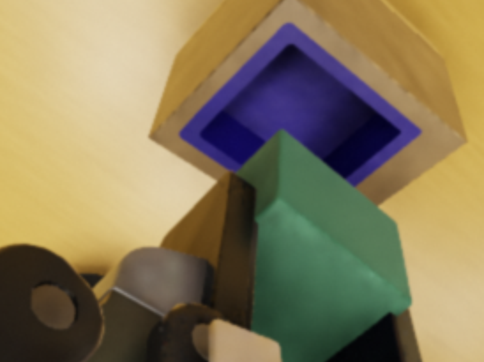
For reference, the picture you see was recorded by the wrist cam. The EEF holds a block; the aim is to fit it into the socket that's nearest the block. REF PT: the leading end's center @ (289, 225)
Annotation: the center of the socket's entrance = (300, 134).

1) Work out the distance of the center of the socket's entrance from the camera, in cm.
15.4 cm
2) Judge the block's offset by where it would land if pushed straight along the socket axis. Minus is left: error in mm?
-1 mm
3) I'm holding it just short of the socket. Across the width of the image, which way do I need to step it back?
To the right.
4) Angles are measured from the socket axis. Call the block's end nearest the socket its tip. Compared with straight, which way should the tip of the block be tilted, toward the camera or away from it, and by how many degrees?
Toward the camera, 11°
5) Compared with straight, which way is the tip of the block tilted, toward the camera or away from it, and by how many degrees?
Away from the camera, 11°
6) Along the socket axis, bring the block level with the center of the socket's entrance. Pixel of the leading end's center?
(293, 144)
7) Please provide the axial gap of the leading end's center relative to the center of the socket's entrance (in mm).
28
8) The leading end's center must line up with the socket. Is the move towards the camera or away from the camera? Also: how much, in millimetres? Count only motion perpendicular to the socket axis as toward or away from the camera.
3 mm towards
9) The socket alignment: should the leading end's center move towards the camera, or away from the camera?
Towards
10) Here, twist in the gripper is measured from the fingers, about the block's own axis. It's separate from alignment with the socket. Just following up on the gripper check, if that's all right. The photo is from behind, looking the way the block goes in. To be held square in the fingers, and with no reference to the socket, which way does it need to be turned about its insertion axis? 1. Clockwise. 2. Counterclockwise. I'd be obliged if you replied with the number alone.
2
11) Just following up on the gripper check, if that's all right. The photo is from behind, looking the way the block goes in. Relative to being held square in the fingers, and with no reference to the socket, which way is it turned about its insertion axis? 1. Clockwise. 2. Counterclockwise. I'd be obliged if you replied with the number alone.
1
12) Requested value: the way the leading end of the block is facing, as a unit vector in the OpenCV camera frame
[-0.05, -0.50, 0.86]
